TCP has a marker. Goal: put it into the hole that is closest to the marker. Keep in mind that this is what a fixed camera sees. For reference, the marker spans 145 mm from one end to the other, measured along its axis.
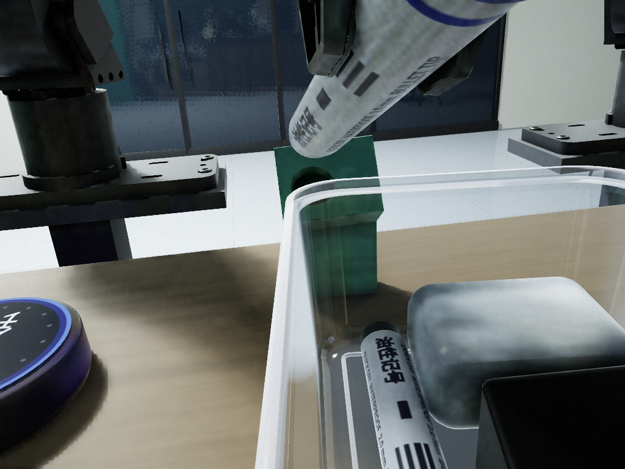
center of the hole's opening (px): (312, 185)
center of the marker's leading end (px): (313, 136)
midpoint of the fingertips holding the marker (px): (394, 61)
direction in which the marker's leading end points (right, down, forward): [-0.18, 0.03, 0.98]
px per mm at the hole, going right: 2.5
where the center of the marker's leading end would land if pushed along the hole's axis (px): (314, 178)
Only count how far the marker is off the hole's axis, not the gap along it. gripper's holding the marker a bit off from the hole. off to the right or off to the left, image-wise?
to the right
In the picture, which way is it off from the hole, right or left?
right
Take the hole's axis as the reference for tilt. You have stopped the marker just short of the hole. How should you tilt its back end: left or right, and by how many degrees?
Left, 11°
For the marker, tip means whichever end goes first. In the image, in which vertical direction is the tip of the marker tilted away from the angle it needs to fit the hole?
Up
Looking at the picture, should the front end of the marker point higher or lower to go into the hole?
lower
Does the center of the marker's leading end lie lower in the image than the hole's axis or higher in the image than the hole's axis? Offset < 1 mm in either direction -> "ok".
higher
